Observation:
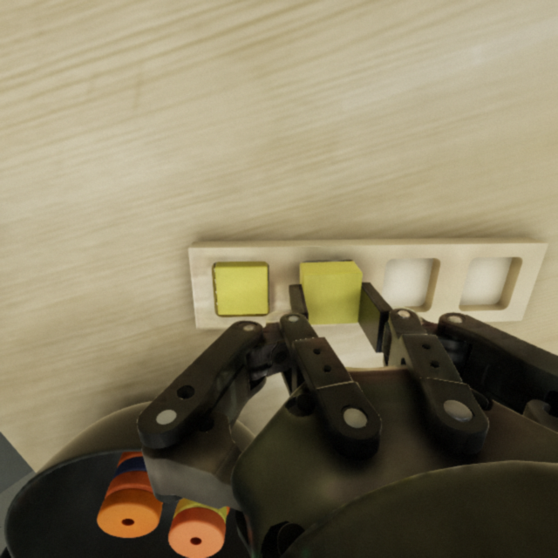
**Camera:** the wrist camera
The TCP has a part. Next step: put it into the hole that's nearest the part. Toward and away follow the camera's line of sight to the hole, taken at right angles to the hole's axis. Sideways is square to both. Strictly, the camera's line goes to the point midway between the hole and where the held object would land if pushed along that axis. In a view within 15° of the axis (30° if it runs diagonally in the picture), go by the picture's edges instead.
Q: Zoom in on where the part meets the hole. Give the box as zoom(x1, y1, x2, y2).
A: zoom(270, 230, 410, 370)
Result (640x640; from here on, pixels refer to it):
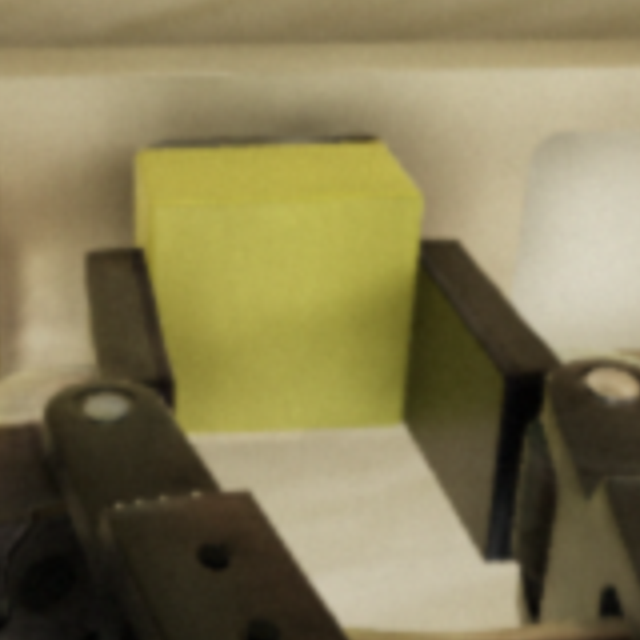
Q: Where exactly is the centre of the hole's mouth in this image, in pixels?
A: (259, 267)
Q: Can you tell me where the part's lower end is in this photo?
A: (255, 256)
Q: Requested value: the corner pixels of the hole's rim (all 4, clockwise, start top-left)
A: (137, 139), (397, 134), (372, 385), (129, 391)
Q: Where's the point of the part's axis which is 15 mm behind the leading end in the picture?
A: (278, 311)
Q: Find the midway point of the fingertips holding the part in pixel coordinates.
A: (265, 314)
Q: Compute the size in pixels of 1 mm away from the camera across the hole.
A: 6.8
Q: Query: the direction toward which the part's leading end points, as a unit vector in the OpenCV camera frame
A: [-0.04, -0.40, 0.92]
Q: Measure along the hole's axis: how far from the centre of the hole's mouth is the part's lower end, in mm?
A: 7.8 mm
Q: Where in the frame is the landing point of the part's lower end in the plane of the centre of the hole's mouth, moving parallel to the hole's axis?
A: (243, 232)
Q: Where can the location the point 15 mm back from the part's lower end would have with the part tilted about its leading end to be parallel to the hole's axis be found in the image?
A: (280, 308)
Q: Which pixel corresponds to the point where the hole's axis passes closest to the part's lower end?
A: (271, 292)
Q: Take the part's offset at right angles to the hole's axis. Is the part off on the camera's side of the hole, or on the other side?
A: the camera's side
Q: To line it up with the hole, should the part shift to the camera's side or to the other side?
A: the other side
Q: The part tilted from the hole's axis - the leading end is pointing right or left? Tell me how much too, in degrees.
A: right, 2 degrees
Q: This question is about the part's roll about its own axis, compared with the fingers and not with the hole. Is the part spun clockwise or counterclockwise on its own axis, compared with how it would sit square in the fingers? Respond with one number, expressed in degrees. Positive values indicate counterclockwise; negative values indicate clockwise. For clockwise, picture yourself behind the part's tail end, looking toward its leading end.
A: 0
